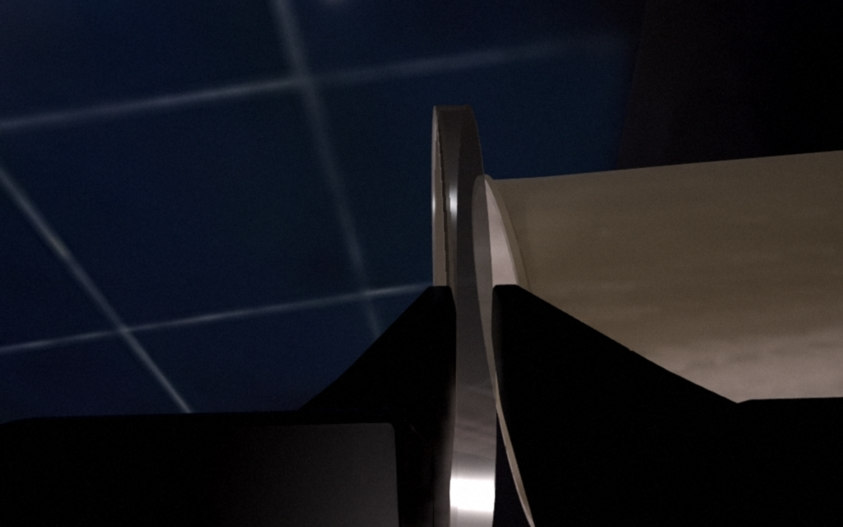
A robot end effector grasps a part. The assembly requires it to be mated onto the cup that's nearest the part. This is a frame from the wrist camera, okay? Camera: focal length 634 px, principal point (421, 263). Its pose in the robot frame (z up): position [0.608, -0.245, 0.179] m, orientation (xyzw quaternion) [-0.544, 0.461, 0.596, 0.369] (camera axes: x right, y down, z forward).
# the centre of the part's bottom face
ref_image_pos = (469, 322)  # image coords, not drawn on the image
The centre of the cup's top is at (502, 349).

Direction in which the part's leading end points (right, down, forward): [1.00, -0.03, 0.00]
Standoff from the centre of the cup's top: 11.5 mm
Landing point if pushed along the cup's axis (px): (511, 316)
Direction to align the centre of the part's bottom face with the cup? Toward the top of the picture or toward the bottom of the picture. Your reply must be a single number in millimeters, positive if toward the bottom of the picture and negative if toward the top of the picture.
9.2
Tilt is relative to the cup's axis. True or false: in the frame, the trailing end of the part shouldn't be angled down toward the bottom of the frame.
False
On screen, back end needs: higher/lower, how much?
Lower, 7°
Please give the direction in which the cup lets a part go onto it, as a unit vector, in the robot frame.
[0.00, 0.00, -1.00]
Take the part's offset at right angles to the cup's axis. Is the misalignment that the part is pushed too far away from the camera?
No
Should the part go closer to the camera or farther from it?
Farther
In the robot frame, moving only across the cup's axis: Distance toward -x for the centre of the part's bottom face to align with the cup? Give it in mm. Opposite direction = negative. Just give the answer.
22.3
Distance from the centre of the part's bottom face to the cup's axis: 33.9 mm
